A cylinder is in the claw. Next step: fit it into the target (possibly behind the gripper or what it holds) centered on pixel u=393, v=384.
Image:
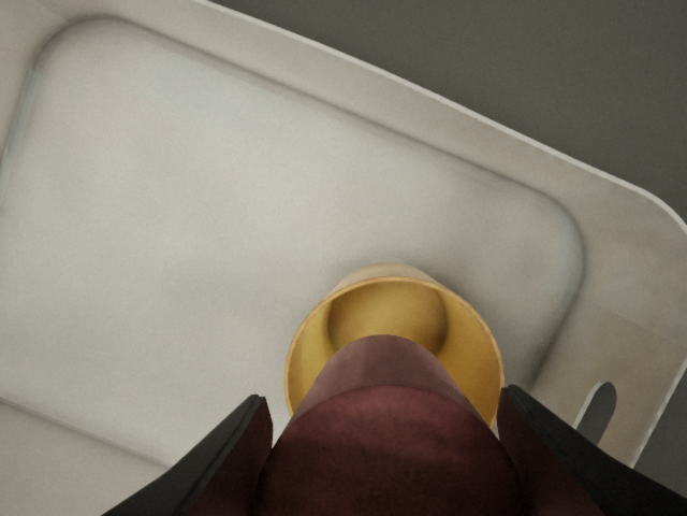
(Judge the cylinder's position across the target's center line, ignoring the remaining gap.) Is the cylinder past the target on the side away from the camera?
No
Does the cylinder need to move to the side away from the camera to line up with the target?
Yes
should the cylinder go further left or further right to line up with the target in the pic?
further right
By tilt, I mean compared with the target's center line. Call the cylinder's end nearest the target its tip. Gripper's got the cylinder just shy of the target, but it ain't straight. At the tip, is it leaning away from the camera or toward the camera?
Away
